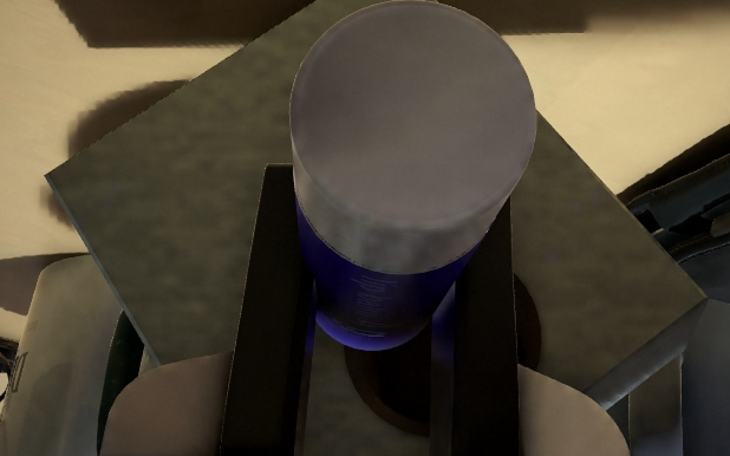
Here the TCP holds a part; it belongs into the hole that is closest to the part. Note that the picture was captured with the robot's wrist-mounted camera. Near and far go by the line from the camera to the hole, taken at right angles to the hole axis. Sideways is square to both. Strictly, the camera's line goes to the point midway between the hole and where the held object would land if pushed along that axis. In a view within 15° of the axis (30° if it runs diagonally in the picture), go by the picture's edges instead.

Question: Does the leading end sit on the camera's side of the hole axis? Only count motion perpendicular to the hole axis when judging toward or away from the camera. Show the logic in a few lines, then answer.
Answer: Leading end at (372, 282), hole at (441, 337)
Gap along the axis ≈ 6.1 mm
Pushed straight in, it lands at (379, 296)
Its miss has a component of 61.1 px away from the camera
Scale that way ≈ 6.68 px/mm
Offset = 61.1 / 6.68 = 9.1 mm
Answer: No
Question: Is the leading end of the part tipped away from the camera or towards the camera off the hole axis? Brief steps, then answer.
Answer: Leading end at (372, 282)
50 mm back along its center line: (398, 176)
If it were straight, that would be at (290, 104)
The difference has a component of 98.3 px towards the camera
At about 9.44 px/mm, that's 98.3 / 9.44 = 10.4 mm
Its back end leans asin(10.4 / 50) = 12° that way, so its leading end points away from the camera
Answer: Away
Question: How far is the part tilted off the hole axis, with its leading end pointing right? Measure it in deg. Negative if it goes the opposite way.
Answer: -8
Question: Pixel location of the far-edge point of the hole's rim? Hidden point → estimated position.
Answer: (410, 262)
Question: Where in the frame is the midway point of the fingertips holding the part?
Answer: (381, 215)
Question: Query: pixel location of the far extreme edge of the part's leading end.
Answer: (350, 220)
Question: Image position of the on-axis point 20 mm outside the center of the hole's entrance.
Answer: (426, 291)
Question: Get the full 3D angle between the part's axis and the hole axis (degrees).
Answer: 14 deg
